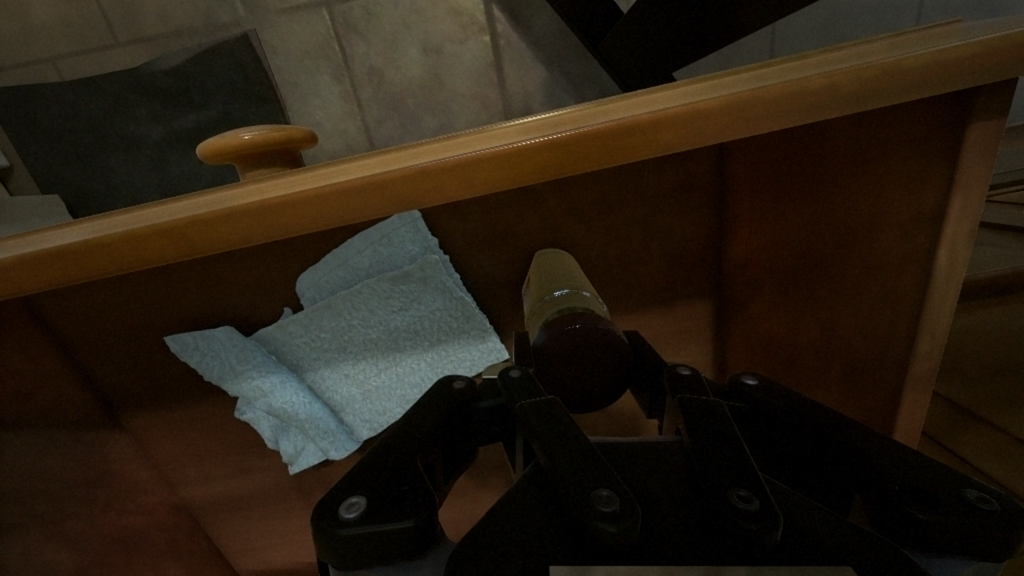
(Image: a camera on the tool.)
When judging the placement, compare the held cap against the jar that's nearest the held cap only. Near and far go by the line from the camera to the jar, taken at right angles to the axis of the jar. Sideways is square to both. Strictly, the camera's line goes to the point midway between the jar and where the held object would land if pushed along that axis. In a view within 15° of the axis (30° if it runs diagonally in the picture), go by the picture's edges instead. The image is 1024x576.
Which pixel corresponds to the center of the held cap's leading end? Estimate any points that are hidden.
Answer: (577, 356)
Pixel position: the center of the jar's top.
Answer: (573, 340)
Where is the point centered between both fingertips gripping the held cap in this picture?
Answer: (574, 348)
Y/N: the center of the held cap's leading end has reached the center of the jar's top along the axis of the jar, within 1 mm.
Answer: No
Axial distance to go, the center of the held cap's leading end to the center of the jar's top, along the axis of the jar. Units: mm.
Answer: 7 mm
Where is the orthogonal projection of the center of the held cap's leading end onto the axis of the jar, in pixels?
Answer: (575, 348)
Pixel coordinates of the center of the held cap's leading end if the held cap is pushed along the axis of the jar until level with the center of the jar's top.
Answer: (574, 348)
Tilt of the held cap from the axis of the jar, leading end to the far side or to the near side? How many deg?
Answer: 1 deg to the near side
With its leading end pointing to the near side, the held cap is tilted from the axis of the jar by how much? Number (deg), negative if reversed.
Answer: +1
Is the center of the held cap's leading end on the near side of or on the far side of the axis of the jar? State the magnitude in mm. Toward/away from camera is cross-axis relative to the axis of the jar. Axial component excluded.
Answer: 4 mm to the far side
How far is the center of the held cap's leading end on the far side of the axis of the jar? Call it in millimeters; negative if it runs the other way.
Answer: +4
